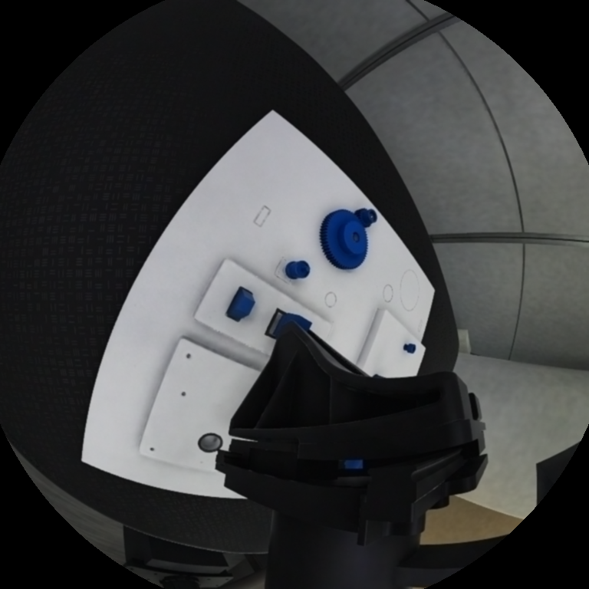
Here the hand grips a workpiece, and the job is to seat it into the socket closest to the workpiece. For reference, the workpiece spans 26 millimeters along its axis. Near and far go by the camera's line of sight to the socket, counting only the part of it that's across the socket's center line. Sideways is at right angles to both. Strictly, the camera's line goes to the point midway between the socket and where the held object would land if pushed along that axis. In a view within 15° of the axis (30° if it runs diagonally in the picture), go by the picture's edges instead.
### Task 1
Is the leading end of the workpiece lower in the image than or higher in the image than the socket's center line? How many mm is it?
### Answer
lower, 0.8 mm
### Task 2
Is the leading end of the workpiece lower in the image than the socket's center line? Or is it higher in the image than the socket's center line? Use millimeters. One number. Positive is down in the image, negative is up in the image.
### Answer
0.8
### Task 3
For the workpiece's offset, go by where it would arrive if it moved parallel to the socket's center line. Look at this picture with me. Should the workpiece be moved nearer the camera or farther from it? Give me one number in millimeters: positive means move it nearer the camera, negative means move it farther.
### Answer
-2.2 mm
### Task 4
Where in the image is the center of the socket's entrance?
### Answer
(278, 324)
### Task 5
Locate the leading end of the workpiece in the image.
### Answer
(281, 327)
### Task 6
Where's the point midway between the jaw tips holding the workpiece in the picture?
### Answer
(295, 327)
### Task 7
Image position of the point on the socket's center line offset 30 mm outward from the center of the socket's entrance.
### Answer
(298, 331)
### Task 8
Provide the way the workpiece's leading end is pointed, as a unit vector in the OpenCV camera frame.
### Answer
[-0.50, -0.03, 0.87]
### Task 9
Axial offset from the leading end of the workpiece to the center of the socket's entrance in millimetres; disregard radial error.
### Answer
9.4 mm
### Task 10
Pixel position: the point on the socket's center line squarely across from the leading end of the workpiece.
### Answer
(284, 326)
